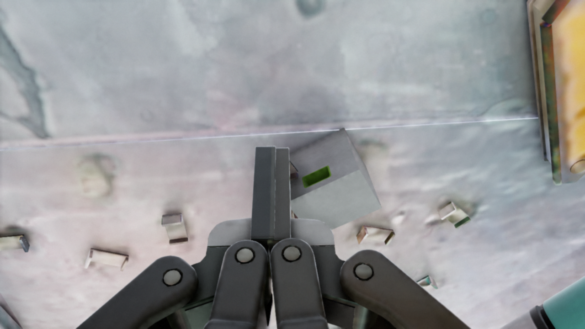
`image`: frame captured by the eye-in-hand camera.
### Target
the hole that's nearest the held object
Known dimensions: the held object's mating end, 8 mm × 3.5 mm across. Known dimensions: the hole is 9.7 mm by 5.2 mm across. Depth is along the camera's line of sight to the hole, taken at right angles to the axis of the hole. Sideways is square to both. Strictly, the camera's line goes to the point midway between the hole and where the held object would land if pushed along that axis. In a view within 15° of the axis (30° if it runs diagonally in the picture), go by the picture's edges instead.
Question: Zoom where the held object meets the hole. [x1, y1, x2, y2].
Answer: [210, 110, 340, 240]
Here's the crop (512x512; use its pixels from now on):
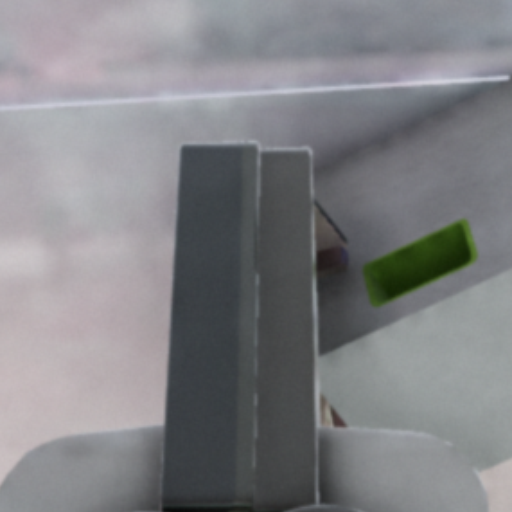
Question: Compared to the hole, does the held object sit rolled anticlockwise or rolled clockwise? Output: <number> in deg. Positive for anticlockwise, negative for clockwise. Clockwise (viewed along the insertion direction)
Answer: -13
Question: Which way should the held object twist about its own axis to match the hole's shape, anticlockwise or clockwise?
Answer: anticlockwise
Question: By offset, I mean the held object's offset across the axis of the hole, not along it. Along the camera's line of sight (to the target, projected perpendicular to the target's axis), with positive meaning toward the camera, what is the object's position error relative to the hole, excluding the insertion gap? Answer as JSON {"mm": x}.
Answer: {"mm": -6.4}
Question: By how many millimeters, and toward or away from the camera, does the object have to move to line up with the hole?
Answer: 6.4 mm toward the camera.
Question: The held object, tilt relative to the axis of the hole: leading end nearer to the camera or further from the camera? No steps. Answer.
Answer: further
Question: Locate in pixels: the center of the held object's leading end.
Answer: (310, 265)
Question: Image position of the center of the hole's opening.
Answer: (419, 263)
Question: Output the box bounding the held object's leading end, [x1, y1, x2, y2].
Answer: [271, 239, 350, 290]
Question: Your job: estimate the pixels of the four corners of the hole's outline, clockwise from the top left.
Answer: (367, 265), (461, 221), (473, 260), (377, 305)
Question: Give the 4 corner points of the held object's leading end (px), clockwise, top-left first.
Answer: (271, 259), (349, 239), (350, 271), (271, 290)
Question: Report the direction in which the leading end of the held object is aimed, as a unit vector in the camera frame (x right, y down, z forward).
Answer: [0.41, 0.52, 0.75]
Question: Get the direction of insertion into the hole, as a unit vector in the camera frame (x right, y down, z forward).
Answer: [0.44, 0.61, 0.66]
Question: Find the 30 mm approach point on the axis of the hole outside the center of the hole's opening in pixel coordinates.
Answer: (269, 43)
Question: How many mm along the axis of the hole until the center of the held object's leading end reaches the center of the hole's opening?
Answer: 1.8 mm
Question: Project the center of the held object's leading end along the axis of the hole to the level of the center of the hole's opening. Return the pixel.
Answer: (318, 276)
